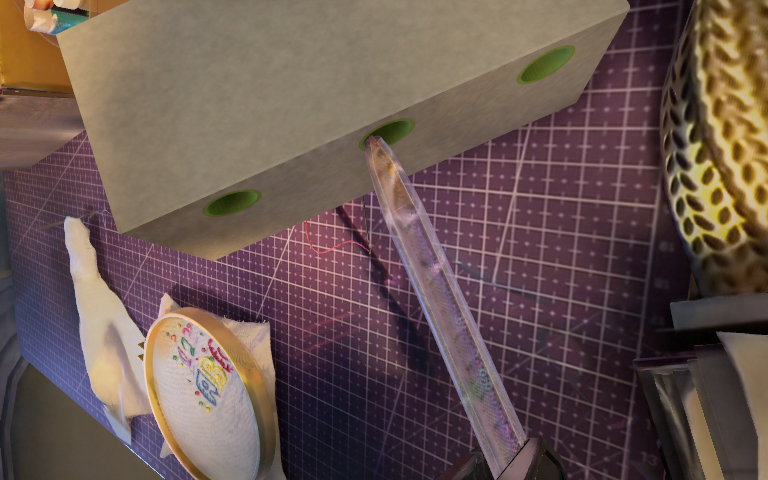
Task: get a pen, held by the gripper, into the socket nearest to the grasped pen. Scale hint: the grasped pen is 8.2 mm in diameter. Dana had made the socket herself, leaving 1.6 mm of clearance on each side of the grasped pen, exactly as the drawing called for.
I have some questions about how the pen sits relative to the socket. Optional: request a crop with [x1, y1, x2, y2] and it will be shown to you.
[260, 50, 480, 270]
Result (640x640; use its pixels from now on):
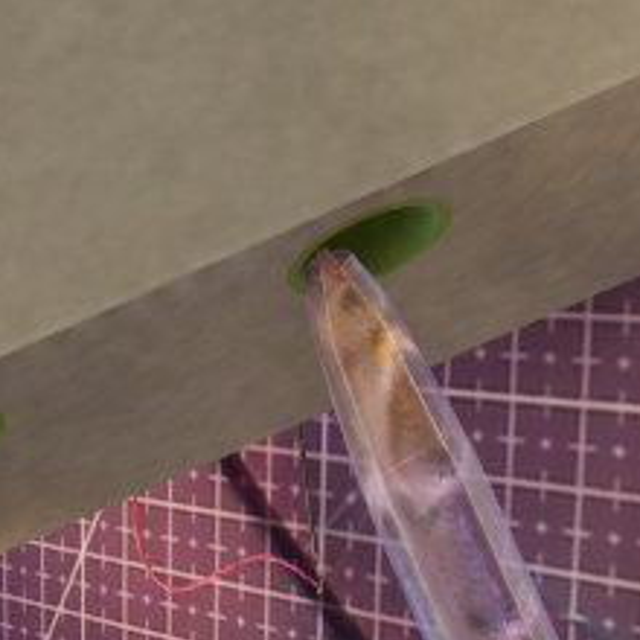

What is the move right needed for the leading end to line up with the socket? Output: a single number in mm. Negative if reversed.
+3.3

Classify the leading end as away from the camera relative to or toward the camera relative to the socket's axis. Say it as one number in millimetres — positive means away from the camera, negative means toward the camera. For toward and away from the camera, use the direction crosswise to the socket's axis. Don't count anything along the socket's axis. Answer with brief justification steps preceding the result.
Leading end at (321, 249), socket at (369, 248)
Gap along the axis ≈ 2.3 mm
Pushed straight in, it lands at (308, 221)
Its miss has a component of 49.8 px toward the camera
Scale that way ≈ 5.26 px/mm
Offset = 49.8 / 5.26 = 9.5 mm
Answer: -9.5
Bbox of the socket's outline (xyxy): [299, 206, 439, 287]
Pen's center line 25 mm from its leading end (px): (461, 572)
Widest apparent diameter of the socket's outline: 151 px
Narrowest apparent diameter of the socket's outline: 55 px
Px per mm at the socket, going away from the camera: 4.9
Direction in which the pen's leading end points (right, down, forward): [-0.38, -0.90, 0.19]
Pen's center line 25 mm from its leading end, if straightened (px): (461, 572)
